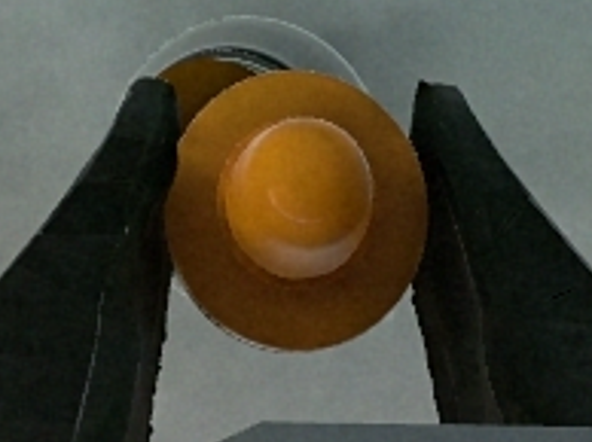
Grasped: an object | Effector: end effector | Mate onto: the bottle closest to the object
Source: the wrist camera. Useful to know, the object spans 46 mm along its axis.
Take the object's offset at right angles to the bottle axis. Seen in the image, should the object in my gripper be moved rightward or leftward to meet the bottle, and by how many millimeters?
Leftward, 11.8 mm
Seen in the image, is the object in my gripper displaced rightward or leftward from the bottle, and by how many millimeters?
Rightward, 11.8 mm
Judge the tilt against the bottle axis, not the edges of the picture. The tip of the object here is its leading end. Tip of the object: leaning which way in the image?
Left
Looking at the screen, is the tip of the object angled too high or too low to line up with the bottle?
Too low
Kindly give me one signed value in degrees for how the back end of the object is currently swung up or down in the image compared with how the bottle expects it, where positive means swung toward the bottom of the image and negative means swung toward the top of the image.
-6°
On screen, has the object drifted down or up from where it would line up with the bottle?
Down
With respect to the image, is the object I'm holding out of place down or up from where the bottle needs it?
down
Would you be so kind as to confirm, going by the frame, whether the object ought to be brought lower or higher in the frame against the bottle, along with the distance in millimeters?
Higher, 7.8 mm
